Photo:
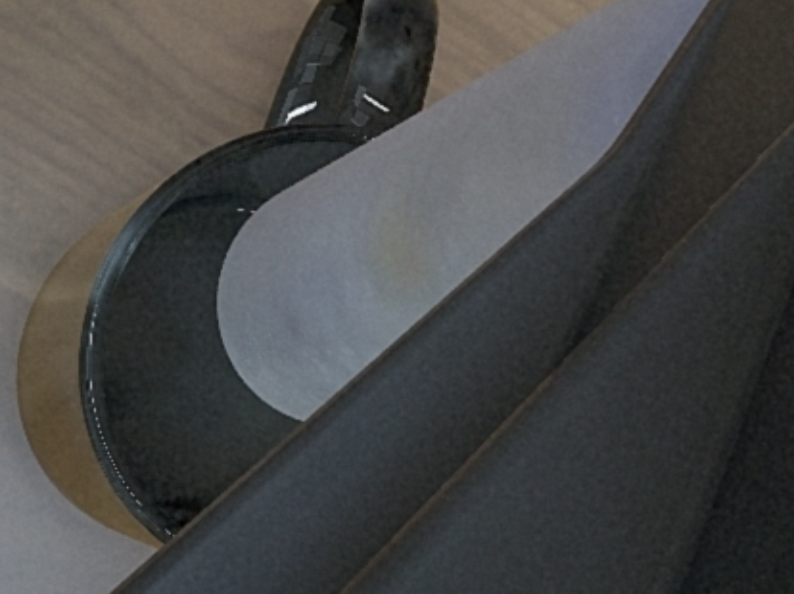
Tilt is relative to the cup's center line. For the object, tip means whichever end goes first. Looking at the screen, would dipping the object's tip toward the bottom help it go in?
No
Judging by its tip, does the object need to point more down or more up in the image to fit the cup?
up
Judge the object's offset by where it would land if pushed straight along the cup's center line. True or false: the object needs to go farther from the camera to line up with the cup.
True
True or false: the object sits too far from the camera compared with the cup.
False
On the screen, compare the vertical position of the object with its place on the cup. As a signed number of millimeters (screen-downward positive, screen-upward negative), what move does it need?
+8.3 mm
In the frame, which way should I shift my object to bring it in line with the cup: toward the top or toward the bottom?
bottom
